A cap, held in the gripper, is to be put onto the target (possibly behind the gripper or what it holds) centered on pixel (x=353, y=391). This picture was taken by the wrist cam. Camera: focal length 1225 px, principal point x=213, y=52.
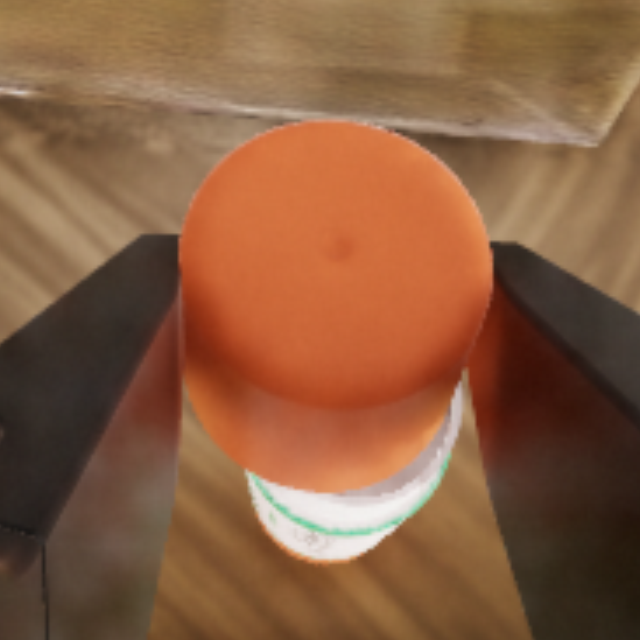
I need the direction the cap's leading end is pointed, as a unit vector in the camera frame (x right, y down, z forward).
[0.01, 0.58, 0.81]
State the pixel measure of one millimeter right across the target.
9.5
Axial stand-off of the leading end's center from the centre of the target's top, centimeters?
Unclear when looking along the axis: probably 1.20 to 2.70 cm. A look from the side would help.
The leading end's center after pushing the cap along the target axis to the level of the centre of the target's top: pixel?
x=313, y=383
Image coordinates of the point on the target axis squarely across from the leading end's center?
x=362, y=365
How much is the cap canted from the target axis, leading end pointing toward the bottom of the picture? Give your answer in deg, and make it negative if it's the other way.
11
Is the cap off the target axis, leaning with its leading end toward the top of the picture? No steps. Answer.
No
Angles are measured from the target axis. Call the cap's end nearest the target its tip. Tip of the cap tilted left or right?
Left
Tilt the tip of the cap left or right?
Right
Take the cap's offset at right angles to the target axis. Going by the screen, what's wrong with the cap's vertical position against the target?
It's high
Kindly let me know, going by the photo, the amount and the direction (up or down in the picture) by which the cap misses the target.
Up, 0.9 mm
